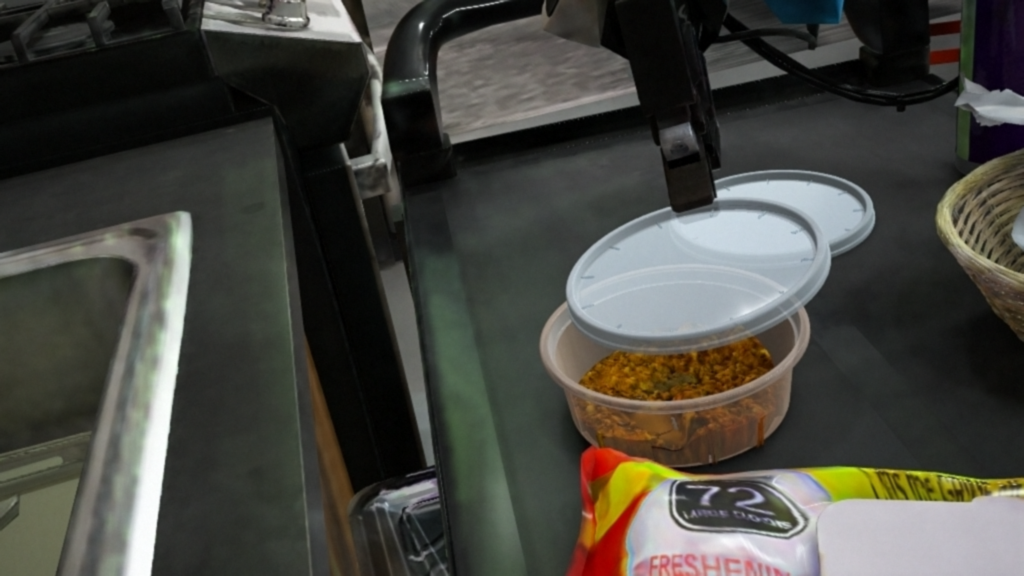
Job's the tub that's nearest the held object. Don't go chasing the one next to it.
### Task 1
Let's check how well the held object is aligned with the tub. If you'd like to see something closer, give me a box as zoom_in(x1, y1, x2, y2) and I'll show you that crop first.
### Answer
zoom_in(410, 40, 910, 540)
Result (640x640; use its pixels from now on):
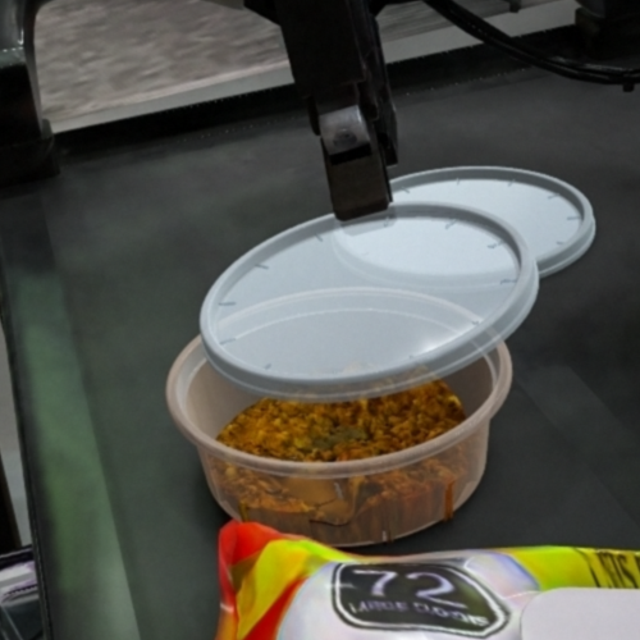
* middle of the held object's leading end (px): (364, 301)
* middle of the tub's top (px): (333, 365)
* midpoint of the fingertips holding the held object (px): (366, 219)
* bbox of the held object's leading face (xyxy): [201, 216, 539, 402]
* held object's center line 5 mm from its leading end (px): (361, 289)
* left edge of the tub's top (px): (165, 381)
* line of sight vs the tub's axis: 59 degrees
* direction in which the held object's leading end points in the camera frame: [0.29, 0.83, 0.47]
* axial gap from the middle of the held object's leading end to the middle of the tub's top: 10.9 mm
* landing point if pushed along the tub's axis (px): (366, 327)

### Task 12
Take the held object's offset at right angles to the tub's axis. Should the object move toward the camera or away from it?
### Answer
toward

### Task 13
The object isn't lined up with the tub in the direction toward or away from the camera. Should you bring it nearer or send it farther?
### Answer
Nearer

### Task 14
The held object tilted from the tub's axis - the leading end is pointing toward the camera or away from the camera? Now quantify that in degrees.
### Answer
away, 2 degrees
